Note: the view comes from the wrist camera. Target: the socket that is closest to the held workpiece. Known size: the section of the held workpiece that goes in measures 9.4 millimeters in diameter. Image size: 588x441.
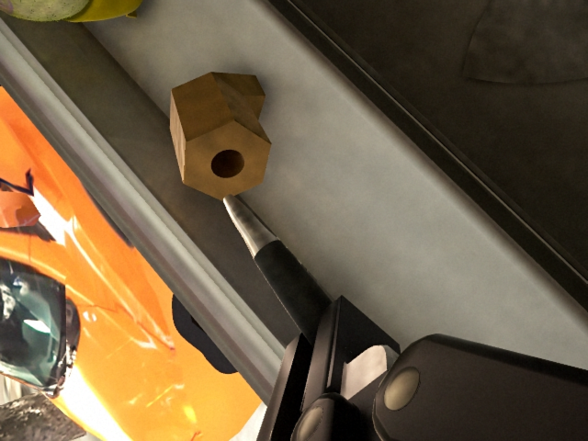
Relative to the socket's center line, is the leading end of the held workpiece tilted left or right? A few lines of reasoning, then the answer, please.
Leading end at (227, 197)
30 mm back along its center line: (279, 266)
If it were straight, that would be at (252, 265)
The difference has a component of 25.6 px right
At about 3.52 px/mm, that's 25.6 / 3.52 = 7.3 mm
Its rear end leans asin(7.3 / 30) = 14° that way, so its leading end points left
So: left
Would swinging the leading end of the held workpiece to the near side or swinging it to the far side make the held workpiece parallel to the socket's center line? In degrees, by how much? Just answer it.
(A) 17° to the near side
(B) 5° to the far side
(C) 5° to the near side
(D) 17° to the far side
D
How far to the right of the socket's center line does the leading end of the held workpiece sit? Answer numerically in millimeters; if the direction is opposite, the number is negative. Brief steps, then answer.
Leading end at (227, 197), socket at (228, 164)
Gap along the axis ≈ 17.9 mm
Pushed straight in, it lands at (216, 166)
Its miss has a component of 11.9 px left
Scale that way ≈ 2.77 px/mm
Offset = 11.9 / 2.77 = 4.3 mm
So: -4.3
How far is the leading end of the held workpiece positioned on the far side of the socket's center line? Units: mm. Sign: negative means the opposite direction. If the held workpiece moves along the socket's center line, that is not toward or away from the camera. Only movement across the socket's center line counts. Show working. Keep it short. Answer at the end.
Leading end at (227, 197), socket at (228, 164)
Gap along the axis ≈ 17.9 mm
Pushed straight in, it lands at (216, 166)
Its miss has a component of 1.6 px to the near side
Scale that way ≈ 2.26 px/mm
Offset = 1.6 / 2.26 = 0.7 mm
So: -0.7
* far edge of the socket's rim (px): (232, 176)
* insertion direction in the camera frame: [-0.35, -0.67, 0.66]
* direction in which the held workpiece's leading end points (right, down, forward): [-0.59, -0.71, 0.38]
